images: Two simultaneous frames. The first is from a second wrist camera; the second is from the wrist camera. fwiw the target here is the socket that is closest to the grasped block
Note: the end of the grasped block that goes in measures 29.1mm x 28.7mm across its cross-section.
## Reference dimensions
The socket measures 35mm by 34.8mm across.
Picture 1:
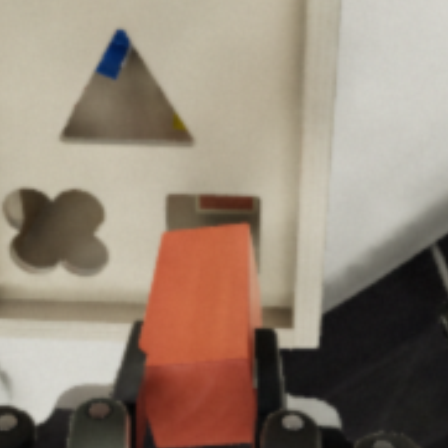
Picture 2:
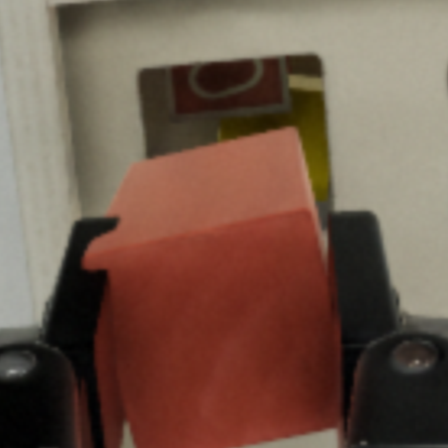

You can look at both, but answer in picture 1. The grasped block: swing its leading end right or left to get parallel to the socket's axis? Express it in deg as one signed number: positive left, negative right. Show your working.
Leading end at (212, 262)
50 mm back along its center line: (203, 376)
If it were straight, that would be at (198, 376)
The difference has a component of 5.0 px right
At about 3.76 px/mm, that's 5.0 / 3.76 = 1.3 mm
Its rear end leans asin(1.3 / 50) = 1° that way, so its leading end points left
So: -1
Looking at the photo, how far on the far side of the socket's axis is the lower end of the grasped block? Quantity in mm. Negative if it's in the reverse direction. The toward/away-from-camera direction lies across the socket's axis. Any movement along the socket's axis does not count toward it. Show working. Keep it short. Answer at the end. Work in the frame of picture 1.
Leading end at (212, 262), socket at (213, 235)
Gap along the axis ≈ 26.7 mm
Pushed straight in, it lands at (217, 218)
Its miss has a component of 17.3 px closer to the camera
Scale that way ≈ 2.29 px/mm
Offset = 17.3 / 2.29 = 7.6 mm
So: -7.6
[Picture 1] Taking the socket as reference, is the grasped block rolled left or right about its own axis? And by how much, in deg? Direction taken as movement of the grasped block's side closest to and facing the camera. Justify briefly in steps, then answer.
Across its leading end, its midline runs from (169, 267) to (254, 257)
Matched to the socket, that would run from (169, 261) to (255, 263)
So it's rolled about 9° left
So: Left, 9°
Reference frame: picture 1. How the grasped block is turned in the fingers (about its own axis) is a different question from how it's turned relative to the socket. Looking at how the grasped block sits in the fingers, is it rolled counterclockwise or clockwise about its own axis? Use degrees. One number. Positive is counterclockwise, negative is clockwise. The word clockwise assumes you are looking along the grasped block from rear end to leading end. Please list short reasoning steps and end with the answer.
Across its leading end, its midline runs from (169, 267) to (254, 257)
Square in the fingers, that would run from (169, 260) to (255, 265)
So it's rolled about 11° counterclockwise
So: 11
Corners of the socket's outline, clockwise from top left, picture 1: (165, 193), (260, 196), (259, 276), (168, 272)
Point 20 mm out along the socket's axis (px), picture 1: (209, 268)
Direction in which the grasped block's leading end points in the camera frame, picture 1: [0.05, -0.41, 0.91]
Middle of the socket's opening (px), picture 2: (237, 152)
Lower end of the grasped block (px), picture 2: (232, 225)
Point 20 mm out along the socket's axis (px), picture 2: (237, 173)
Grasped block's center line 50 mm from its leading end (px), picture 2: (222, 317)
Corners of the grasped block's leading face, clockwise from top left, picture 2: (128, 163), (296, 123), (334, 287), (171, 324)
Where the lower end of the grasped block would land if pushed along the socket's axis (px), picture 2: (232, 192)
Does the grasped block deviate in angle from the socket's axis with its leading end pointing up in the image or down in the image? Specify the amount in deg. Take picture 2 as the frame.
0°
